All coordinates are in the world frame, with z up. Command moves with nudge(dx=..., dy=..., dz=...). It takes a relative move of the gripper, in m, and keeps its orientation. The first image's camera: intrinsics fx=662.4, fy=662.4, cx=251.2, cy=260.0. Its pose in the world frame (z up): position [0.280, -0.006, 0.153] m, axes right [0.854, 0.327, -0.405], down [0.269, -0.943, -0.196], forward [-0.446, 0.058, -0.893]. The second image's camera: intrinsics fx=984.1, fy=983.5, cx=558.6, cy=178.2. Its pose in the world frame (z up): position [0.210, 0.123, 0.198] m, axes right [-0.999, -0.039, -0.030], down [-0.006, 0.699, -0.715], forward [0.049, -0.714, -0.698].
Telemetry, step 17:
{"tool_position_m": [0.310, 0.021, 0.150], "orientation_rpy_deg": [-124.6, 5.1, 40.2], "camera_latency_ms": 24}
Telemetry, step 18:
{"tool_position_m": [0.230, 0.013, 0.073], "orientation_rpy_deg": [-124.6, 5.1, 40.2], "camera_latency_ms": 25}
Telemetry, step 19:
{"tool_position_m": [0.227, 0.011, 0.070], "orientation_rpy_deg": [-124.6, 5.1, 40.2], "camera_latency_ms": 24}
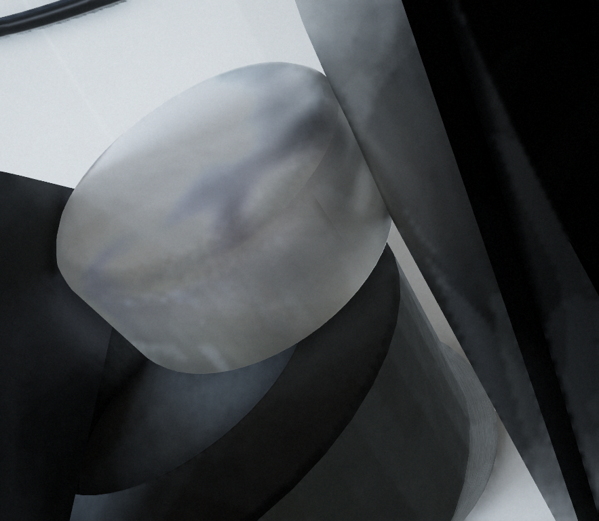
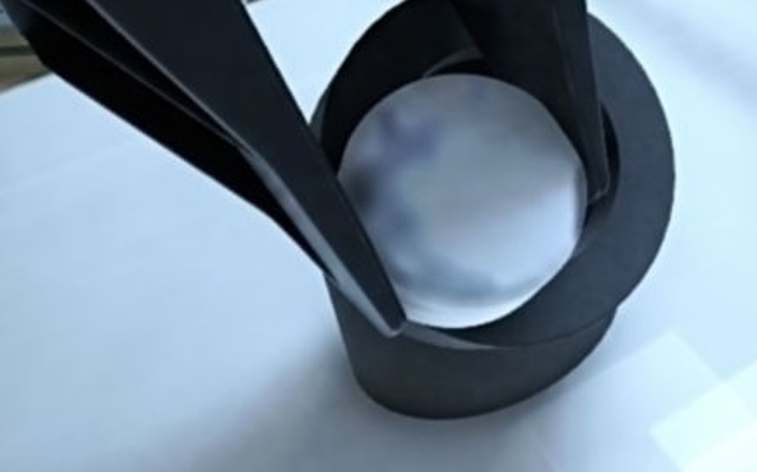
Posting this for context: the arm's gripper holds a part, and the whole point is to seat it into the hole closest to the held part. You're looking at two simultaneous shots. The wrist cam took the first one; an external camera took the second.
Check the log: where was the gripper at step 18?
[0.230, 0.013, 0.073]
